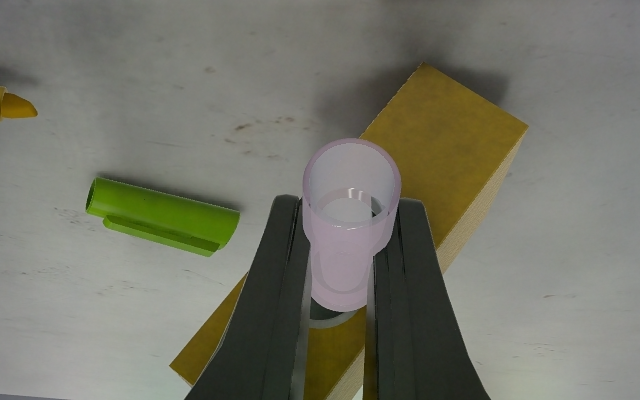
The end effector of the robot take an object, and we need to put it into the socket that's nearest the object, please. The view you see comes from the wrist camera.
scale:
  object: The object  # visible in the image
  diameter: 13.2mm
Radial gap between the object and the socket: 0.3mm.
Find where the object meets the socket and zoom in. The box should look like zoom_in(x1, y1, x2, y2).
zoom_in(190, 130, 440, 380)
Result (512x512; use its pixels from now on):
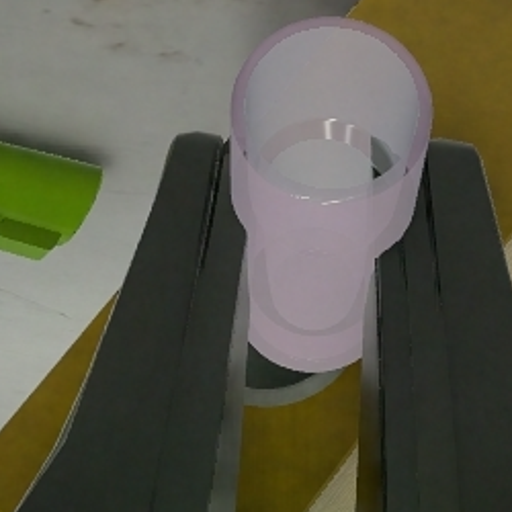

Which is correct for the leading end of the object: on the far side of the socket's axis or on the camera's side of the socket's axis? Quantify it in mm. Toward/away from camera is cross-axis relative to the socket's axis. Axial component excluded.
0.4 mm to the camera's side

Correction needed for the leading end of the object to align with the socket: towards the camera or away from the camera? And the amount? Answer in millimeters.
0.4 mm away

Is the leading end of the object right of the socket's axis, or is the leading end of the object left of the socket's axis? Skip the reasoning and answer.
right

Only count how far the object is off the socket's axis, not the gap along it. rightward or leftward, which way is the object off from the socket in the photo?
rightward

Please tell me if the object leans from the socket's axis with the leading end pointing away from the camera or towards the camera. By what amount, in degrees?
3 degrees away

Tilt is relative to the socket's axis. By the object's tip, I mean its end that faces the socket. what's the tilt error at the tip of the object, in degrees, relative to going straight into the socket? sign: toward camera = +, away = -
-3°

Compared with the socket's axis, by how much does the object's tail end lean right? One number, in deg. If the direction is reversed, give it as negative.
1

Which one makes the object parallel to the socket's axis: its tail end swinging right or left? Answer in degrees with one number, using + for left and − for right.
1

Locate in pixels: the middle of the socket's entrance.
(266, 309)

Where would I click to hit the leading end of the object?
(312, 293)

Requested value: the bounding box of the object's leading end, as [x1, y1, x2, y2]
[231, 216, 394, 373]

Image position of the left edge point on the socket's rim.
(184, 310)

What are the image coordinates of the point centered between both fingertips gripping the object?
(320, 273)

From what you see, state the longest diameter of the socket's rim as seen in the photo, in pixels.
164

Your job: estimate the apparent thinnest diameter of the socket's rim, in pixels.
156

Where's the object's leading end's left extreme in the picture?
(231, 294)

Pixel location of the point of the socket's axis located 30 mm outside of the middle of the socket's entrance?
(257, 174)

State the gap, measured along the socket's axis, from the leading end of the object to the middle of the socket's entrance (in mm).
5.5

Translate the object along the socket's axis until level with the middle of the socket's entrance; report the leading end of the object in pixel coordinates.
(312, 313)
